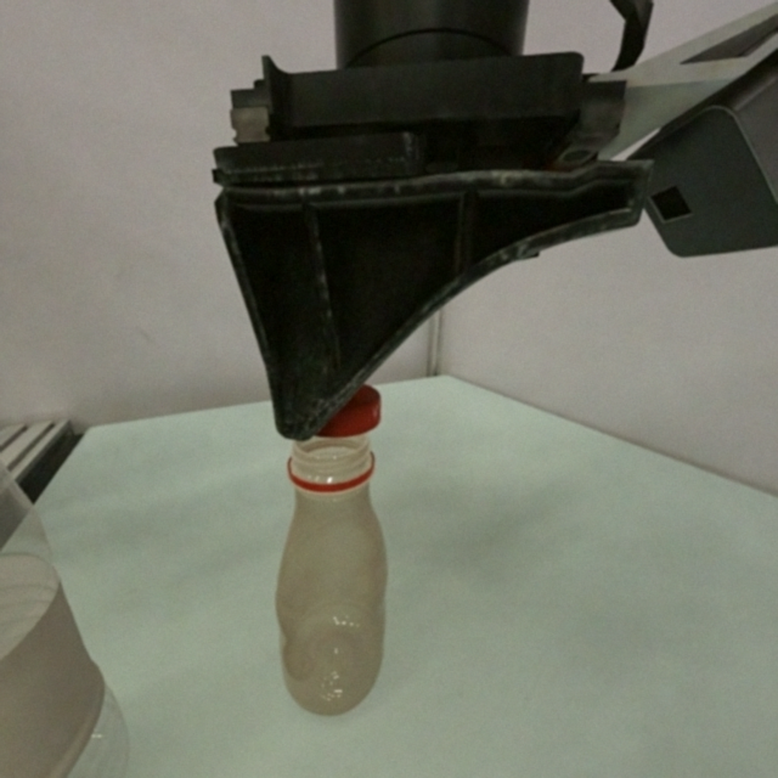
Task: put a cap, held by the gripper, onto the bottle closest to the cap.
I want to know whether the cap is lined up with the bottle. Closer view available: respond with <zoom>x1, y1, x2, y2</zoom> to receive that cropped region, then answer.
<zoom>260, 340, 440, 520</zoom>
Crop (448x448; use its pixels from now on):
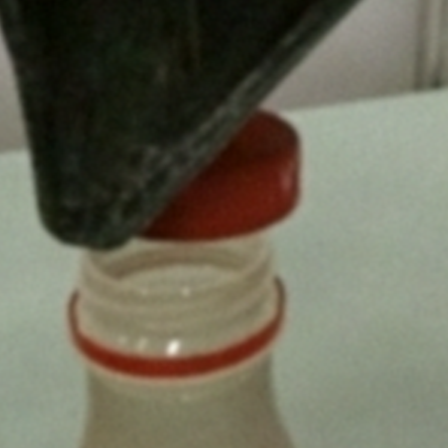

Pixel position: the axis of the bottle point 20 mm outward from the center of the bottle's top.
(174, 141)

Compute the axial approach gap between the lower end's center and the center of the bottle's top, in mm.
9.6

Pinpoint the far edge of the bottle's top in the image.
(177, 204)

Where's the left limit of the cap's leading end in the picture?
(76, 195)

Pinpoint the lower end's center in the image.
(191, 192)

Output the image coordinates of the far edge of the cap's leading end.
(189, 152)

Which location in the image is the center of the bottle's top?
(177, 243)

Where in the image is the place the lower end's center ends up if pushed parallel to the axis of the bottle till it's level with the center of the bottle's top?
(192, 239)

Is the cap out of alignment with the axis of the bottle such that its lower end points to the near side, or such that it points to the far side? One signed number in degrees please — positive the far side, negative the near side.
0.5

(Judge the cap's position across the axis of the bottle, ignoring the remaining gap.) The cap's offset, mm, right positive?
2.7 mm

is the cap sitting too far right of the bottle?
yes

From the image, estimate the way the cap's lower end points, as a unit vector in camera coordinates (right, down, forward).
[-0.05, 0.95, 0.32]

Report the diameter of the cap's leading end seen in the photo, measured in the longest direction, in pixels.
224

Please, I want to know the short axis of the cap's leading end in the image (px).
91

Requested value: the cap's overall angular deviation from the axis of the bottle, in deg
1.0
